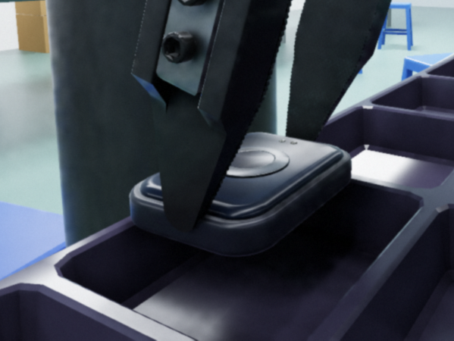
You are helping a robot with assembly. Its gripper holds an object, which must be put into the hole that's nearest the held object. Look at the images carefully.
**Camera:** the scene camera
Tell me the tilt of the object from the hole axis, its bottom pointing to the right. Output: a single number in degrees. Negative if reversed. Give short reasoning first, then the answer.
Bottom at (250, 198)
10 mm back along its center line: (250, 161)
If it were straight, that would be at (250, 161)
The difference has a component of 0.1 px to the left
At about 4.01 px/mm, that's 0.1 / 4.01 = 0.0 mm
Its top leans asin(0.0 / 10) = 0° that way
=> 0
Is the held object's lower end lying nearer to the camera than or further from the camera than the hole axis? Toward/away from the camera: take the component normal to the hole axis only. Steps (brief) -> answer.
Bottom at (250, 198), hole at (262, 227)
Gap along the axis ≈ 0.2 mm
Pushed straight in, it lands at (250, 199)
Its miss has a component of 28.5 px further from the camera
Scale that way ≈ 1.92 px/mm
Offset = 28.5 / 1.92 = 14.8 mm
=> further
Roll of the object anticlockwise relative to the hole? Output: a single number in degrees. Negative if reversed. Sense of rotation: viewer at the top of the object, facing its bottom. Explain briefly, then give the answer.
Across its bottom, its midline runs from (193, 183) to (316, 215)
Matched to the hole, that would run from (194, 183) to (315, 216)
So it's rolled about 2° anticlockwise
=> +2
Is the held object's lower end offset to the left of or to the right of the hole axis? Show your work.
Bottom at (250, 198), hole at (262, 227)
Gap along the axis ≈ 0.2 mm
Pushed straight in, it lands at (250, 199)
Its miss has a component of 11.4 px to the left
Scale that way ≈ 4.18 px/mm
Offset = 11.4 / 4.18 = 2.7 mm
=> left
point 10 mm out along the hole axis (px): (262, 186)
